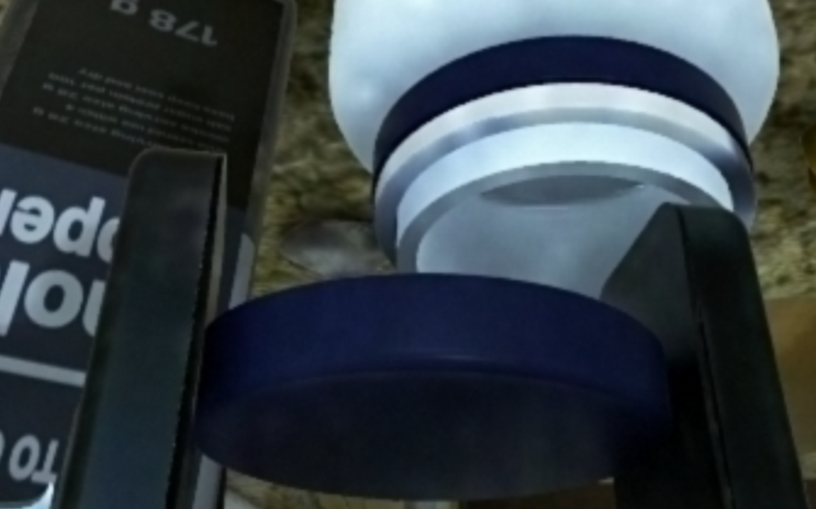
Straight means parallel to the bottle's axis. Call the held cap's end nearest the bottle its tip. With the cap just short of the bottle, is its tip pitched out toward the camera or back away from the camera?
Out toward the camera
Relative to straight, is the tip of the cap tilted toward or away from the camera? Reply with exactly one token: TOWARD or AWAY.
TOWARD
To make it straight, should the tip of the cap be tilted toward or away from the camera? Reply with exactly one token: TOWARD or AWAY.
AWAY
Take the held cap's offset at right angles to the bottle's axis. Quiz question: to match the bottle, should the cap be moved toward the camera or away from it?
Away from it
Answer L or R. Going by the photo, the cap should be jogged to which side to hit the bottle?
R
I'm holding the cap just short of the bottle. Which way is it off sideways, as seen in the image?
Left.
